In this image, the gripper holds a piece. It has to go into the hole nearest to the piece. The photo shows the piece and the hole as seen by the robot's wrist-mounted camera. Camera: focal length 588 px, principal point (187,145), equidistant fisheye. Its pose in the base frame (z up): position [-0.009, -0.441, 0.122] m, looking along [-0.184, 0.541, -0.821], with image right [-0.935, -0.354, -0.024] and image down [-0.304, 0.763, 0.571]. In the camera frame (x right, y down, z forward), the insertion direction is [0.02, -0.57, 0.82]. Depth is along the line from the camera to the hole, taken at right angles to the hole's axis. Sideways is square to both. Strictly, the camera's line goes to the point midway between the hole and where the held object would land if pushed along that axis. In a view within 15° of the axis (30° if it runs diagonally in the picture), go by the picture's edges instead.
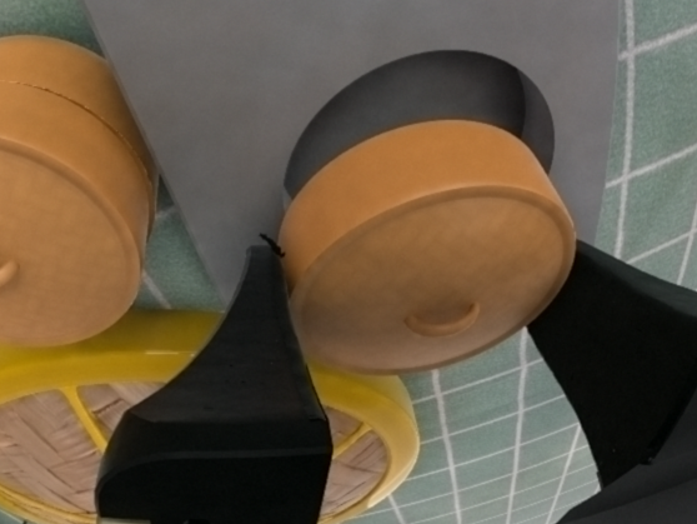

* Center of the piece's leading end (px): (416,234)
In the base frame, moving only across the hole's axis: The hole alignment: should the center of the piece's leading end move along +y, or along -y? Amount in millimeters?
-y, 10.0 mm
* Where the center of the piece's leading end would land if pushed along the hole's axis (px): (410,218)
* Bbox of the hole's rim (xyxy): [282, 49, 554, 282]
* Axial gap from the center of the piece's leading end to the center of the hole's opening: 5.1 mm
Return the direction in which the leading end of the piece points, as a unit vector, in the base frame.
[0.03, -0.06, -1.00]
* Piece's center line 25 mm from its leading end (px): (446,329)
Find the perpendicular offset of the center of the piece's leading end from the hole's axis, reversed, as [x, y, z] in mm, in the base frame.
[2.5, -10.0, 0.0]
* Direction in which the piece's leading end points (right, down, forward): [0.02, -0.62, 0.78]
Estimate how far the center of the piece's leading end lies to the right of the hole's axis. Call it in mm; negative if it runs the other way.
-6.3
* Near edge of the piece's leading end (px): (371,137)
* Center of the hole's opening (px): (426,182)
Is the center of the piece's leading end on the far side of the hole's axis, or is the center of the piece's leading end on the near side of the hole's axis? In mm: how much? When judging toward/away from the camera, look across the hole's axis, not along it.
Far side, 8.1 mm
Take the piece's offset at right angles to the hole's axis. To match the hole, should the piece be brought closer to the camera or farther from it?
Closer
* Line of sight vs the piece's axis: 51°
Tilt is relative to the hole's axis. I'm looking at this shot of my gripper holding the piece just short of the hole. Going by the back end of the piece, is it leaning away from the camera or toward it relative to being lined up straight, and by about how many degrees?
Away from the camera, 3°
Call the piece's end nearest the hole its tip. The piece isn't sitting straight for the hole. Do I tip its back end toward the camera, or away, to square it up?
Toward
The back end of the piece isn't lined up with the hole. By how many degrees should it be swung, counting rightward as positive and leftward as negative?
+2°
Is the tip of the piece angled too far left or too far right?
Too far right
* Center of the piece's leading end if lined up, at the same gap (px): (433,198)
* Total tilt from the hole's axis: 4°
